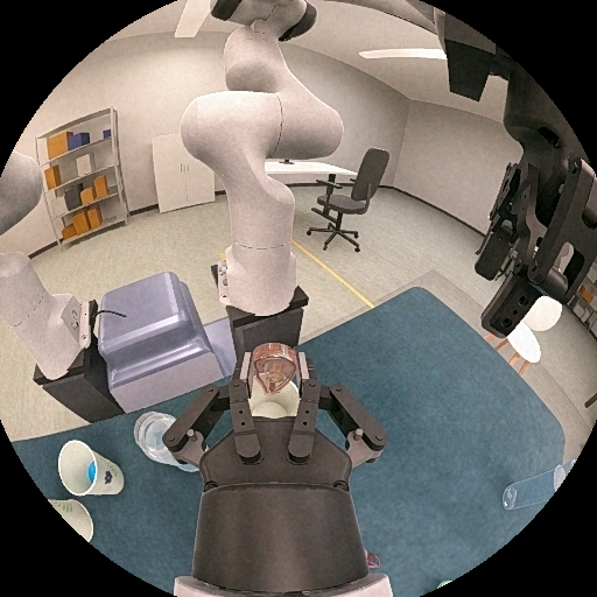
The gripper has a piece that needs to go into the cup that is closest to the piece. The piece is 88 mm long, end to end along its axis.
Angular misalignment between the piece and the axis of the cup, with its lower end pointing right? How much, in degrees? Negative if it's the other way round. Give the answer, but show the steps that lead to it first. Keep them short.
Lower end at (269, 391)
50 mm back along its center line: (271, 370)
If it were straight, that would be at (268, 370)
The difference has a component of 3.0 px right
At about 1.05 px/mm, that's 3.0 / 1.05 = 2.9 mm
Its top leans asin(2.9 / 50) = 3° that way, so its lower end points left
Answer: -3
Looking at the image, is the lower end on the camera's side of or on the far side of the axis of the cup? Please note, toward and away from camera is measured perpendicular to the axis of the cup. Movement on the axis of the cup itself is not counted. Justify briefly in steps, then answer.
Lower end at (269, 391), cup at (268, 400)
Gap along the axis ≈ 14.6 mm
Pushed straight in, it lands at (269, 396)
Its miss has a component of 4.1 px away from the camera
Scale that way ≈ 0.76 px/mm
Offset = 4.1 / 0.76 = 5.4 mm
Answer: far side
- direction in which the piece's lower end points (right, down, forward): [-0.16, 0.73, 0.66]
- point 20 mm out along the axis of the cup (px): (268, 393)
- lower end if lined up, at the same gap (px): (268, 395)
